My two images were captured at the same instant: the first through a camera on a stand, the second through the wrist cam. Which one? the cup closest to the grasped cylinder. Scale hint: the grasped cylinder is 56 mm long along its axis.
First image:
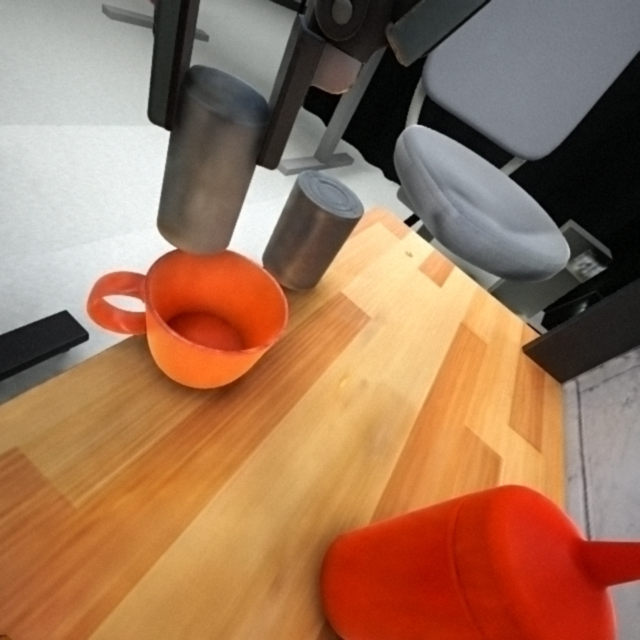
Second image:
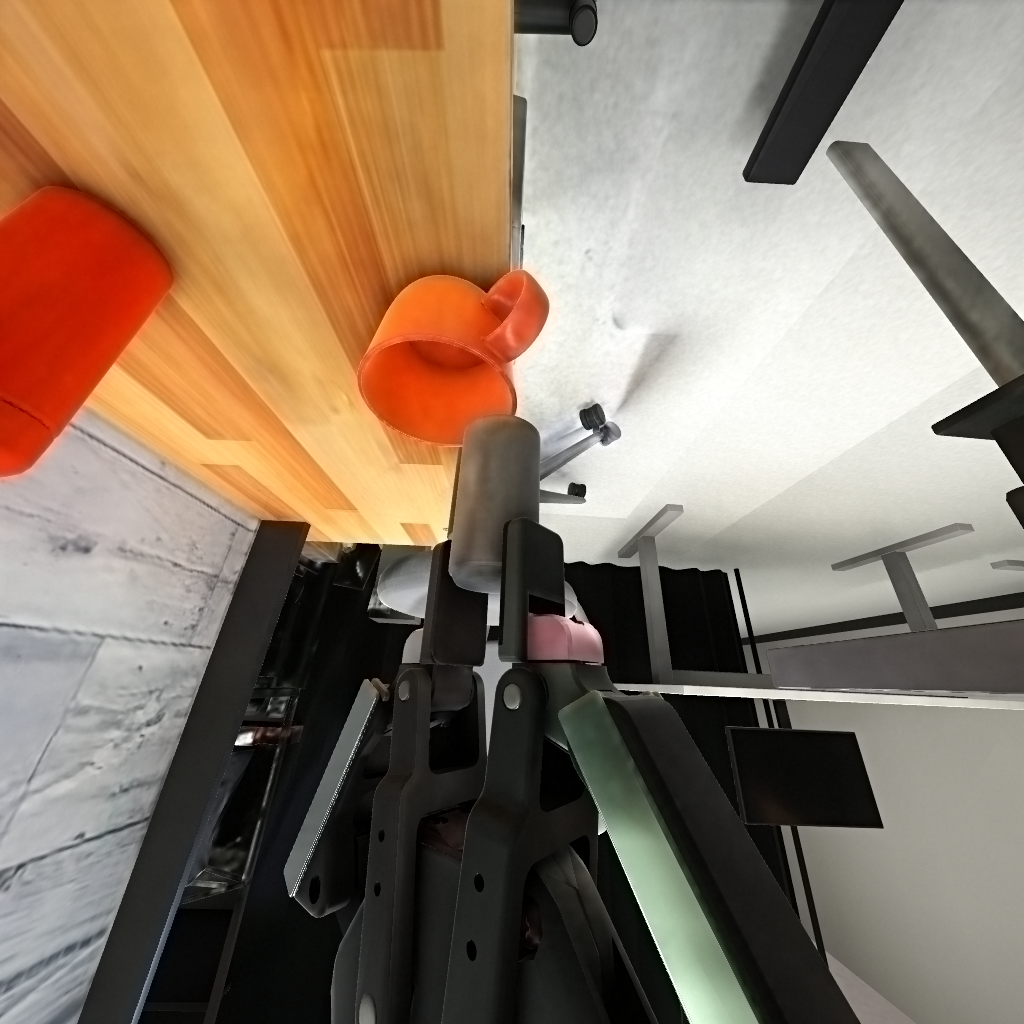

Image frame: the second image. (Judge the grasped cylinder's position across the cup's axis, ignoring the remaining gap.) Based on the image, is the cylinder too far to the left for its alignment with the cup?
No

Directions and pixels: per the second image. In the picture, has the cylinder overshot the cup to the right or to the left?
It has overshot to the right.
